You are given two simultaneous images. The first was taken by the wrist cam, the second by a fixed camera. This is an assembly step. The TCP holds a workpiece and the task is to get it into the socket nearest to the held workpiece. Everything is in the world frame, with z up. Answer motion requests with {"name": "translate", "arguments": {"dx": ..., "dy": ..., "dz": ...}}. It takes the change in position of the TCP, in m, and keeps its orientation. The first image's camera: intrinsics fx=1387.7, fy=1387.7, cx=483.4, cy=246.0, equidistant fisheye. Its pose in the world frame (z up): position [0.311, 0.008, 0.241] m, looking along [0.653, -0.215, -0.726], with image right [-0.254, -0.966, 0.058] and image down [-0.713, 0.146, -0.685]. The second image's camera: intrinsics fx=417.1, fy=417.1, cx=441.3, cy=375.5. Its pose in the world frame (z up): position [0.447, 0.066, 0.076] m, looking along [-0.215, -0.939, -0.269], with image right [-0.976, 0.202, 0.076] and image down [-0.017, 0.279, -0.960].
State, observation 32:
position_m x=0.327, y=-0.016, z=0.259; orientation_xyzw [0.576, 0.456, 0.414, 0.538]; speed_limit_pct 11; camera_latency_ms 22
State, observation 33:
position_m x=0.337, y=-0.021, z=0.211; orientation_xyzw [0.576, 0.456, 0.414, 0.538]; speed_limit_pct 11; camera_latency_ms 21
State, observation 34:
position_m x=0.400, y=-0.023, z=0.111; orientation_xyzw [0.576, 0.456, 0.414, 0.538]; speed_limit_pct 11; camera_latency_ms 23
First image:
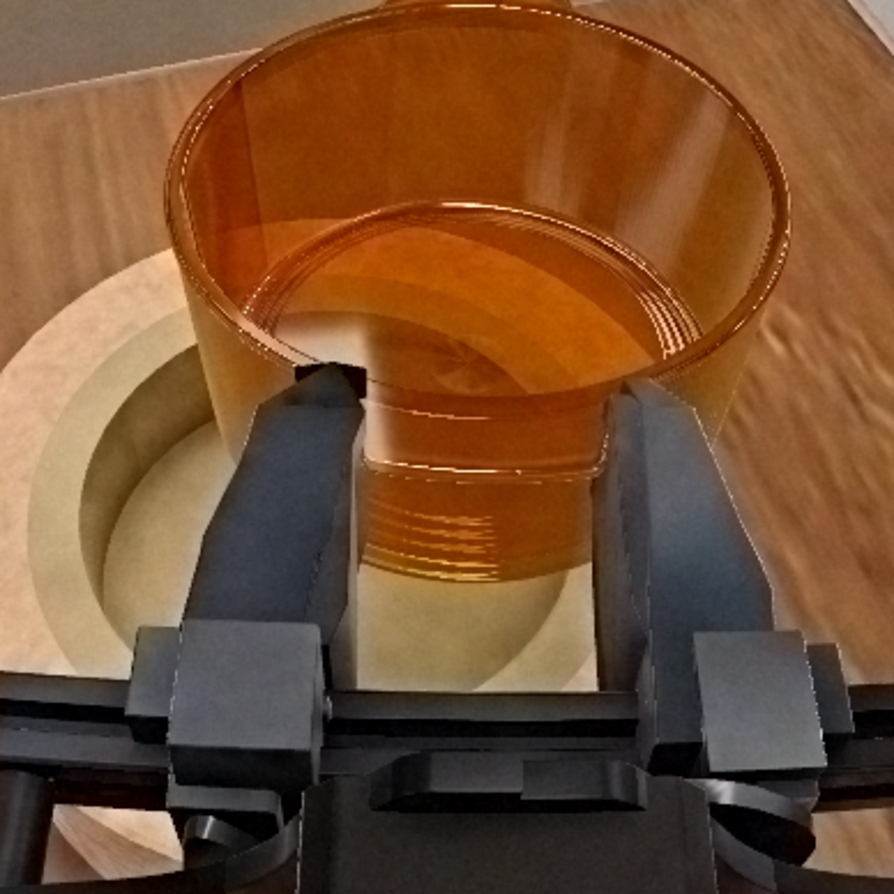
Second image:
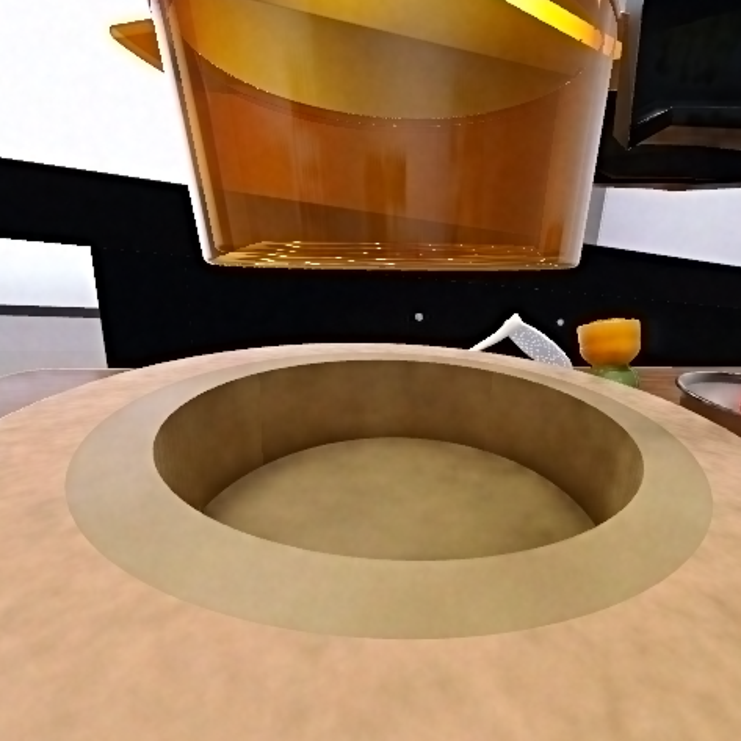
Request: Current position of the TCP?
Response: x=0.400, y=-0.023, z=0.111
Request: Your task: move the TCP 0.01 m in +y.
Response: {"name": "translate", "arguments": {"dx": 0.000, "dy": 0.010, "dz": 0.000}}
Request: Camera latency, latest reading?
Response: 23 ms
